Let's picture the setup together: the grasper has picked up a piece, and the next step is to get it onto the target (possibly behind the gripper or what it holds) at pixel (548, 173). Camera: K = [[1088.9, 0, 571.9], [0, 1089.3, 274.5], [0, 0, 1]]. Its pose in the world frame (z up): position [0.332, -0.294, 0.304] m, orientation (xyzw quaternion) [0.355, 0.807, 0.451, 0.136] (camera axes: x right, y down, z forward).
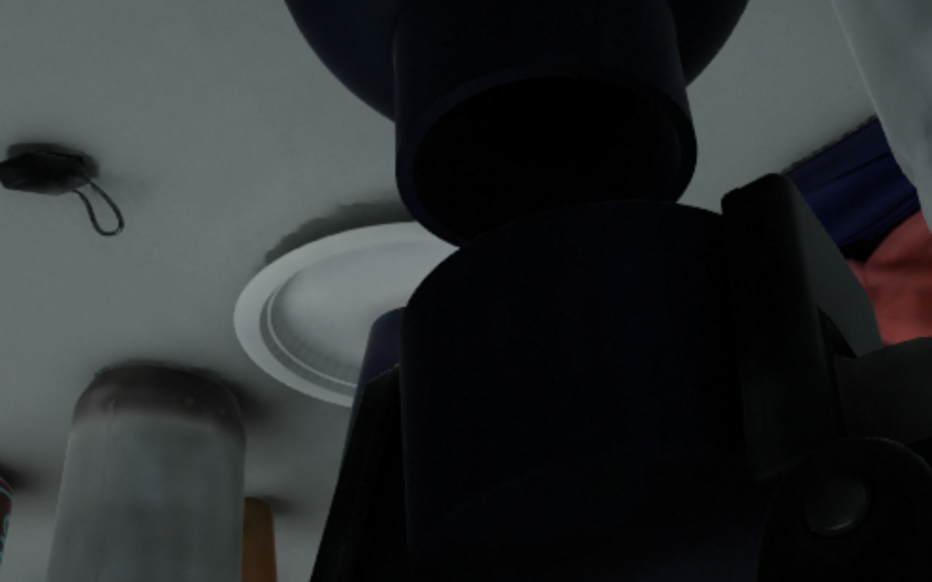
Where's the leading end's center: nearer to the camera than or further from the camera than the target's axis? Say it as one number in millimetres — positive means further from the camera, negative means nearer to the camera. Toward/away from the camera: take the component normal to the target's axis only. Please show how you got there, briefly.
Leading end at (593, 322), target at (548, 173)
Gap along the axis ≈ 21.9 mm
Pushed straight on, it lands at (573, 167)
Its miss has a component of 3.3 px nearer to the camera
Scale that way ≈ 5.27 px/mm
Offset = 3.3 / 5.27 = 0.6 mm
Answer: -0.6

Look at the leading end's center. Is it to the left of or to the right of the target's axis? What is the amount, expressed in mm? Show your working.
Leading end at (593, 322), target at (548, 173)
Gap along the axis ≈ 21.9 mm
Pushed straight on, it lands at (573, 167)
Its miss has a component of 25.9 px to the right
Scale that way ≈ 8.29 px/mm
Offset = 25.9 / 8.29 = 3.1 mm
Answer: Right, 3.1 mm

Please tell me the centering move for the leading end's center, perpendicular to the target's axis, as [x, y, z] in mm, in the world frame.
[2.8, -1.6, 0.0]

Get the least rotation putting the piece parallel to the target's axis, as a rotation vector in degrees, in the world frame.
[0, 3, 0]

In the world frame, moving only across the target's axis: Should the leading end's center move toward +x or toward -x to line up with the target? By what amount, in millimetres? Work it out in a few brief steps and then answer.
Move to the right ≈ -3.1 mm, along [-0.76, 0.65, 0.00]
Move further from the camera ≈ 0.6 mm, along [0.65, 0.76, 0.00]
x: -3.1 × -0.76 + 0.6 × 0.65 = 2.7 mm
Answer: +x, 2.7 mm

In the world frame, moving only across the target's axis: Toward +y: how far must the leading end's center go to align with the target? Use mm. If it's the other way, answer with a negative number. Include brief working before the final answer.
Move to the right ≈ -3.1 mm, along [-0.76, 0.65, 0.00]
Move further from the camera ≈ 0.6 mm, along [0.65, 0.76, 0.00]
y: -3.1 × 0.65 + 0.6 × 0.76 = -1.6 mm
Answer: -1.6

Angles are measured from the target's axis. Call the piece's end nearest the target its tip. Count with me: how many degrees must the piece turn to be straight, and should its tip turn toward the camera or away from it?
2 degrees, toward the camera.

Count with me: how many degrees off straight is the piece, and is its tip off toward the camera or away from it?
2 degrees, away from the camera.

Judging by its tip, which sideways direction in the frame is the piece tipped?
Left

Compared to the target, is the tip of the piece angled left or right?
Left.

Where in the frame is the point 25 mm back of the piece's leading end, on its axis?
(631, 538)

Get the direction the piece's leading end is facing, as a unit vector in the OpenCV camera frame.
[-0.13, -0.80, 0.58]

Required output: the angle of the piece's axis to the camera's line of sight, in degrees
57°

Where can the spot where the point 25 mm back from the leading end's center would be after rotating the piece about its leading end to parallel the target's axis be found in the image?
(622, 542)

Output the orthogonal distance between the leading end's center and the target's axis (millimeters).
3.2 mm

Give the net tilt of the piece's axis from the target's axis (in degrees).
3°
